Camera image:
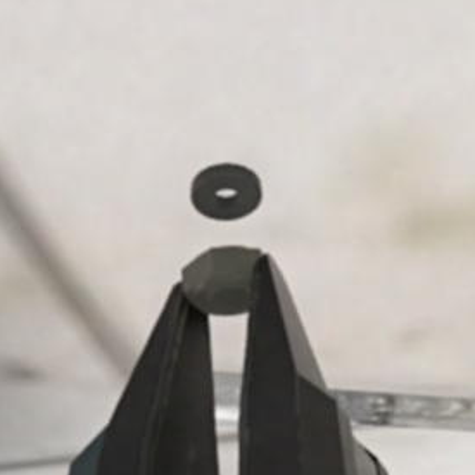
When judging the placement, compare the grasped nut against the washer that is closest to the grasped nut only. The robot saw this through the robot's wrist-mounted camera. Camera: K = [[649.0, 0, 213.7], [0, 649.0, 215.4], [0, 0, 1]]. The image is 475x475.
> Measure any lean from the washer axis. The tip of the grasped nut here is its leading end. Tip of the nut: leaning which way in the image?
Left
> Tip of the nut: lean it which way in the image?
Right
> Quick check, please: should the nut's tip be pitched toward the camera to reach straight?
No
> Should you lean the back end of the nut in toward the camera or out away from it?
toward
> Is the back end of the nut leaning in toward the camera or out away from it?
away
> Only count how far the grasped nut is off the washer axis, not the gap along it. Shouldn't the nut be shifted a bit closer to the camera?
Yes
